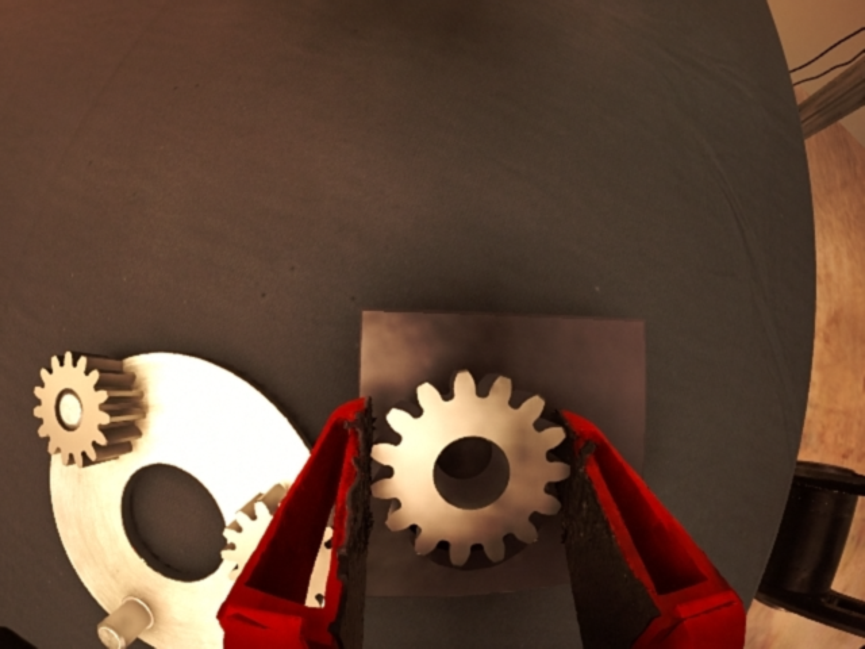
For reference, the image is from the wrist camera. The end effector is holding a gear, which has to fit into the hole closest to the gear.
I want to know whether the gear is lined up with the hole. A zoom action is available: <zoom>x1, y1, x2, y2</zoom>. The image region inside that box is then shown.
<zoom>140, 149, 640, 649</zoom>
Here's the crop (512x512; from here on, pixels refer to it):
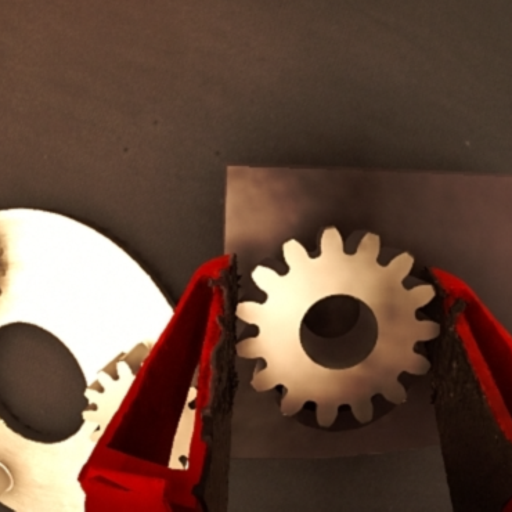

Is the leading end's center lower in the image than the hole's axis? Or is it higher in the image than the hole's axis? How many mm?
Higher, 18.1 mm

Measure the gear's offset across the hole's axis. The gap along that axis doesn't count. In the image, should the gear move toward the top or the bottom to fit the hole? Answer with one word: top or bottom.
bottom

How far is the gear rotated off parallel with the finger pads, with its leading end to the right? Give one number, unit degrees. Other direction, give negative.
0

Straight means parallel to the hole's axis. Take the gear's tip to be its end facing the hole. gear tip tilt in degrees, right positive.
6

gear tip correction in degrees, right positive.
-6

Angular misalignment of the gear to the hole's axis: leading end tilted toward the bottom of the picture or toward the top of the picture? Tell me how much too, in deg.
Up, 1°

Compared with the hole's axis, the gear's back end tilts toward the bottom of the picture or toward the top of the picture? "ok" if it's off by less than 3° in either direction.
ok
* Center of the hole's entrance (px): (343, 361)
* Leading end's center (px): (330, 309)
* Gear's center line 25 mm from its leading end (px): (338, 332)
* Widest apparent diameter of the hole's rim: 156 px
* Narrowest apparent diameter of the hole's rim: 144 px
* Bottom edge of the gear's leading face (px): (329, 387)
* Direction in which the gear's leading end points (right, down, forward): [0.01, 0.11, 0.99]
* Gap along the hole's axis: 13.9 mm
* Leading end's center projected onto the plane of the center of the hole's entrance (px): (321, 302)
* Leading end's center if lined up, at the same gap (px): (354, 375)
